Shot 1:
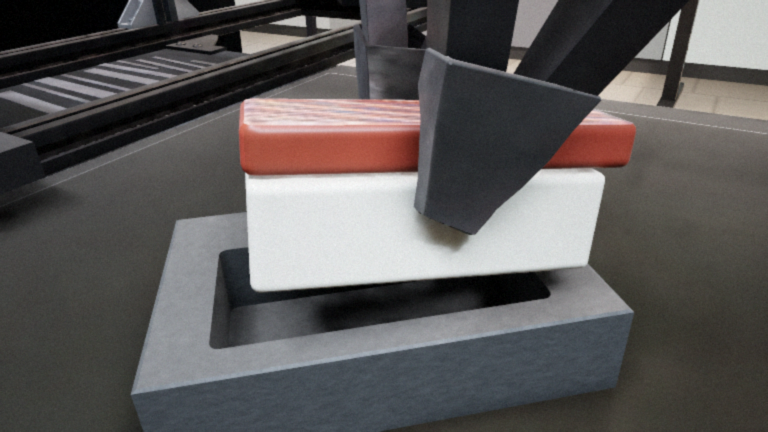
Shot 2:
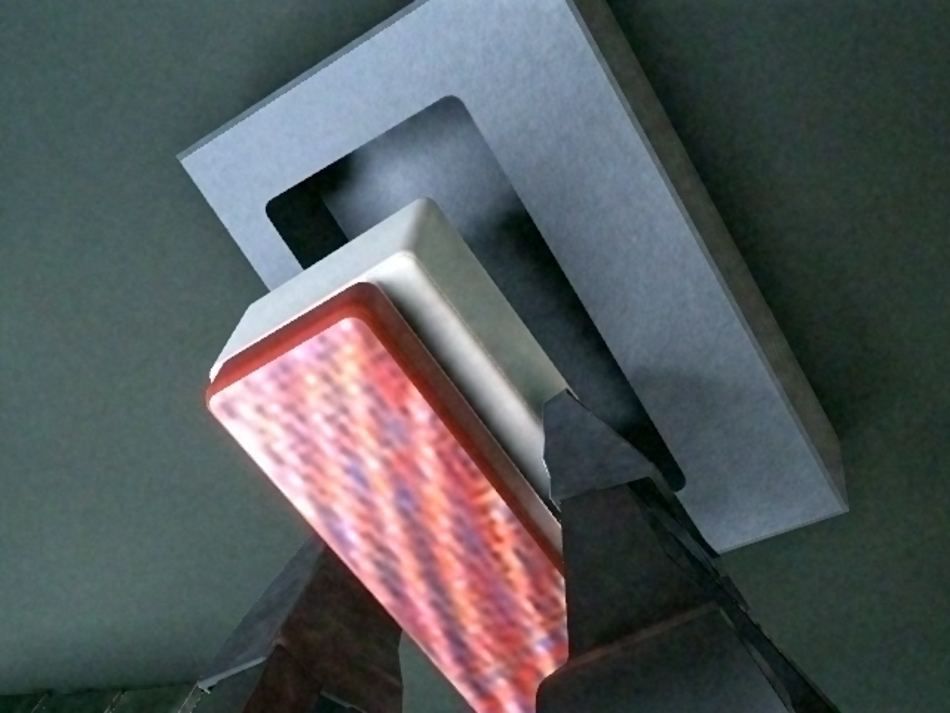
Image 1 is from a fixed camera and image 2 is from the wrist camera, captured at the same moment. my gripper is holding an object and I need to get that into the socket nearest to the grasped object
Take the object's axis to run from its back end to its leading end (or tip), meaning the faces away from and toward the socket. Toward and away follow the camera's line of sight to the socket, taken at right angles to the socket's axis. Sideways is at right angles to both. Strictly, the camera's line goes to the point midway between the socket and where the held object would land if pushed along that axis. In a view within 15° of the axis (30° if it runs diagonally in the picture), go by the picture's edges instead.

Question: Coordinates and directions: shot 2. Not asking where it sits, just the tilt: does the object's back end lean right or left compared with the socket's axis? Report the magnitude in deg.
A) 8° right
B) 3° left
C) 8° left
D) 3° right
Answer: A

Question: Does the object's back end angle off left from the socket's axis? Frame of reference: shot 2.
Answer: no

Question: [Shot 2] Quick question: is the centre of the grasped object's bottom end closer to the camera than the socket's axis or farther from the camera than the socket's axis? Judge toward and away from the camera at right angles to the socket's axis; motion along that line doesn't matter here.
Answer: farther

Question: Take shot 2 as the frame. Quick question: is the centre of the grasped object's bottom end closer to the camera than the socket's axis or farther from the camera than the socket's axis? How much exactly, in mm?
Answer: farther, 7.8 mm

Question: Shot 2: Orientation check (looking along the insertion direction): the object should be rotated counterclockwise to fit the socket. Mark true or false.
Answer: False

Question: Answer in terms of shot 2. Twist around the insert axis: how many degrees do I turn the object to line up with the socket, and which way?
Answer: 2°, clockwise

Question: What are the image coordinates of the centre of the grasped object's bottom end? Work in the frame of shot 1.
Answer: (409, 245)

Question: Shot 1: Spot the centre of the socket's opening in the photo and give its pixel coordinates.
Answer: (373, 272)

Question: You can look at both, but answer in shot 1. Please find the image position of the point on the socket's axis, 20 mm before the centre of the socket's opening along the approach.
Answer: (370, 196)

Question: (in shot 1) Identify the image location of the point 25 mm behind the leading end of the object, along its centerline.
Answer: (417, 135)

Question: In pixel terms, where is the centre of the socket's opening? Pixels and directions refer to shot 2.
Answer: (479, 348)

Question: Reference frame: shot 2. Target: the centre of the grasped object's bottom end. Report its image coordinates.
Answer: (470, 424)

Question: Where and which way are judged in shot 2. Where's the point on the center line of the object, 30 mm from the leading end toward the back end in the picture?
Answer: (450, 550)

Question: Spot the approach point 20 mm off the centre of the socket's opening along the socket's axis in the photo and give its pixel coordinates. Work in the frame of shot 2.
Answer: (448, 411)

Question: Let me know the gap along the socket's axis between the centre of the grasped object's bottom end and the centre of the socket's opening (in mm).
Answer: 8.7 mm

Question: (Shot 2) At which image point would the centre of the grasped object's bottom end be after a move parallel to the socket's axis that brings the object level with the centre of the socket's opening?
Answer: (483, 396)

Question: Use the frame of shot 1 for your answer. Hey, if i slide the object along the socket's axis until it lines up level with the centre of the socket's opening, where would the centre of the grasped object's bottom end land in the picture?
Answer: (409, 277)

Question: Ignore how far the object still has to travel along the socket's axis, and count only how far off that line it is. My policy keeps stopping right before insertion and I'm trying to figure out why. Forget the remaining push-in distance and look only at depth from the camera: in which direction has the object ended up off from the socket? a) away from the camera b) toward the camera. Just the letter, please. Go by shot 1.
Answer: b

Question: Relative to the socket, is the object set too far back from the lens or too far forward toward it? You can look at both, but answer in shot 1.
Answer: Too far forward toward the lens, 2.4 mm.

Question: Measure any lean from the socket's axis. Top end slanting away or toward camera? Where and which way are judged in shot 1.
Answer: away

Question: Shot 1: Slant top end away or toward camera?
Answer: toward
